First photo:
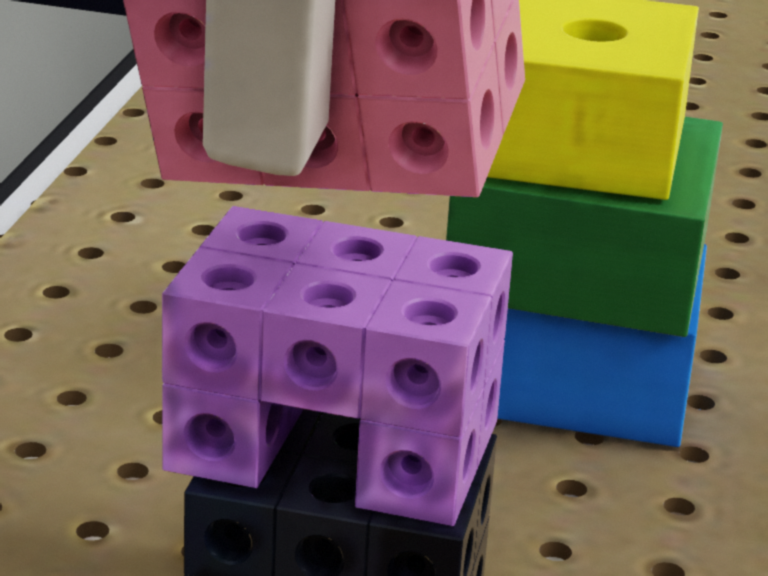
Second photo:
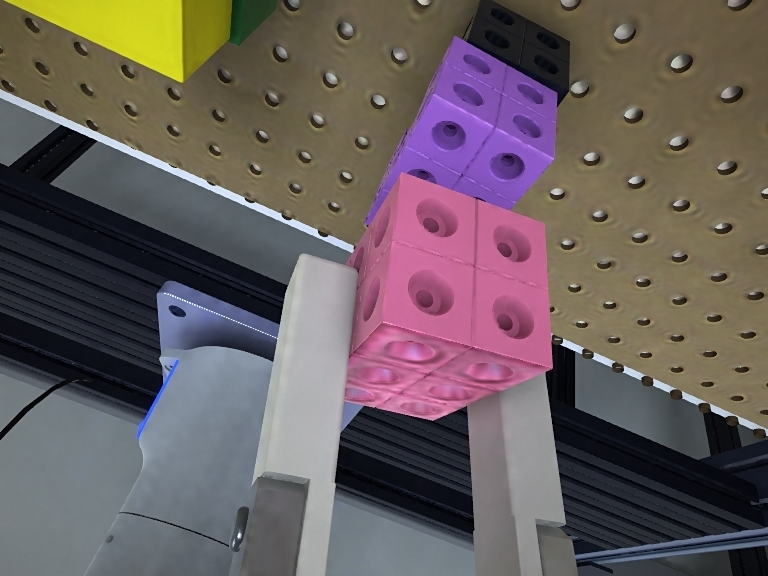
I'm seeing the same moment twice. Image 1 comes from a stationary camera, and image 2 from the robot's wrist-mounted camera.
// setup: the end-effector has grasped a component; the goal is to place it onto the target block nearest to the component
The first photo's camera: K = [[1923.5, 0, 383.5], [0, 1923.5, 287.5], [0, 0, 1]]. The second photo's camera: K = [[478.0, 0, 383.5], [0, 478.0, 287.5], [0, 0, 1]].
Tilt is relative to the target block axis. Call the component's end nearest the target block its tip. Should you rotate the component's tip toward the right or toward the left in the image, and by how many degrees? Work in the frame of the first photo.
Toward the left, 9°

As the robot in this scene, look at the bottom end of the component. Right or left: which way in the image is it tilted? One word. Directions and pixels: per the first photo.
right

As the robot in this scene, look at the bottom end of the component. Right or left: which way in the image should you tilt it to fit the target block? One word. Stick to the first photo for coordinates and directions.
left

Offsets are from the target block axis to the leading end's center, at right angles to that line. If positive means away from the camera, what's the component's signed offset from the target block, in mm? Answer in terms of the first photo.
+1.7 mm

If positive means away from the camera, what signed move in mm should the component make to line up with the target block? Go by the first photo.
-1.7 mm

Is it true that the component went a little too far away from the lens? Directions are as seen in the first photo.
Yes

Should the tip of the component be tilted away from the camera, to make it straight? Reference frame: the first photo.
No

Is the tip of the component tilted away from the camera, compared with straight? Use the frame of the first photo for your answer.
Yes
